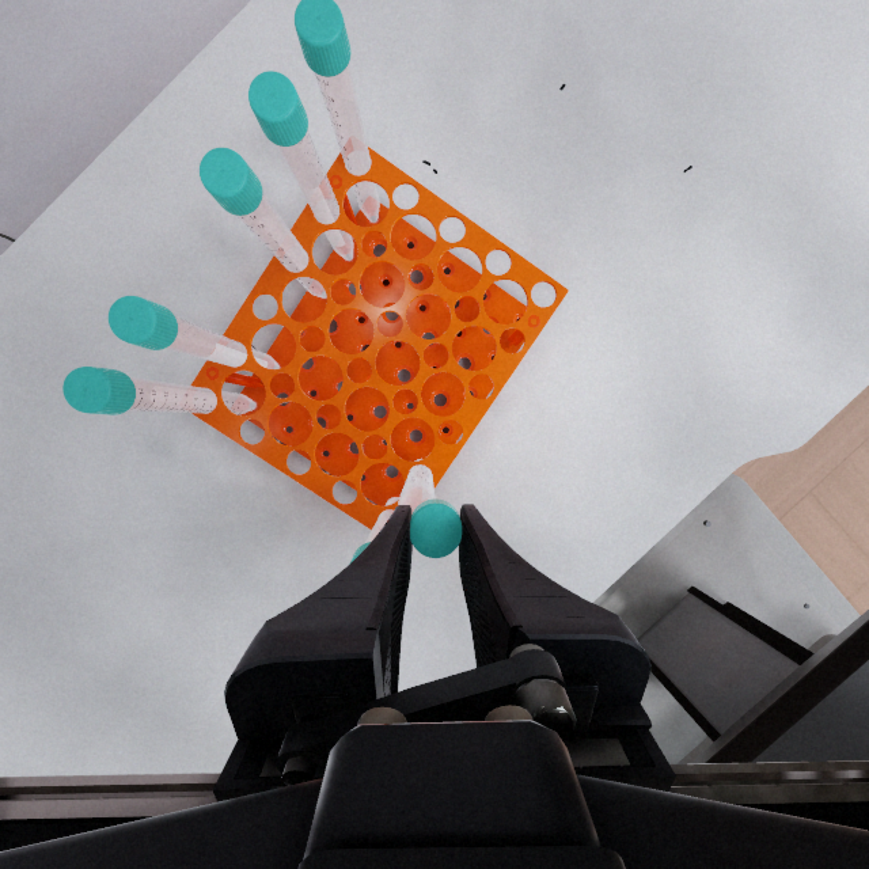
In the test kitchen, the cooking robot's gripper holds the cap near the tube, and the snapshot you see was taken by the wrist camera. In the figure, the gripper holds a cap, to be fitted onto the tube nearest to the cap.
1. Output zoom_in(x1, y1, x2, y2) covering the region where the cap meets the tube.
zoom_in(360, 470, 510, 620)
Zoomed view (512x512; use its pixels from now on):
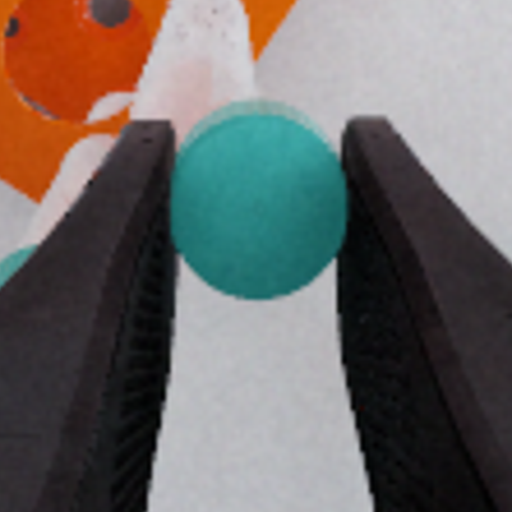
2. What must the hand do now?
Swing the cap's back end 9.1 degrees away from the camera, pivoting on its leading end. Move the cap 8.4 mm left and 5.0 mm towards the camera. Then guide it straight on.
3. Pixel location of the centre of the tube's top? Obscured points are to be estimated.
[193, 118]
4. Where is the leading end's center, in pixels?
[256, 187]
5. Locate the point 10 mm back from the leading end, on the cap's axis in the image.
[258, 206]
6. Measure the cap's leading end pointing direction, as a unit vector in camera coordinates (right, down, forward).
[-0.01, 0.11, 0.99]
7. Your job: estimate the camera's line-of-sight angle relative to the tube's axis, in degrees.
17.0 degrees
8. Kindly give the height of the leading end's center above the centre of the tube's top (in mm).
10.7 mm
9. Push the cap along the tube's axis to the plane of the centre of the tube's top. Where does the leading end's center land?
[255, 157]
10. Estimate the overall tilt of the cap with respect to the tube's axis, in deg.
9.1 degrees
